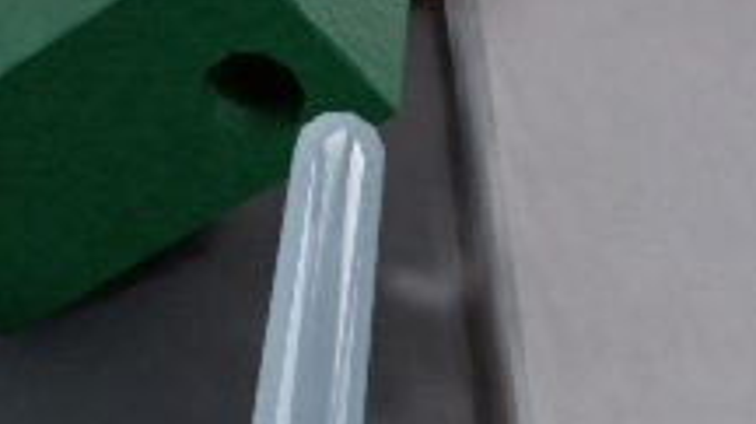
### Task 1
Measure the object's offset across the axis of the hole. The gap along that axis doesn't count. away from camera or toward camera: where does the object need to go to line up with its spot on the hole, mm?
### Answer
toward camera, 1 mm
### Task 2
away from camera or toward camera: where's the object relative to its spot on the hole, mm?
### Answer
away from camera, 1 mm
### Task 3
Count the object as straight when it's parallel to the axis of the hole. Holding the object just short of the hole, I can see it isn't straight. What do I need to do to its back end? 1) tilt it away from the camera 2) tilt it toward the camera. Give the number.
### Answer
1
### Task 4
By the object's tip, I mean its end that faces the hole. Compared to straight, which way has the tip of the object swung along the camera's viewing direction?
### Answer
Away from the camera
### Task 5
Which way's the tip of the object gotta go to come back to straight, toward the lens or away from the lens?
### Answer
Toward
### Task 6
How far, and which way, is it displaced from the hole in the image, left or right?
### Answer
7 mm right
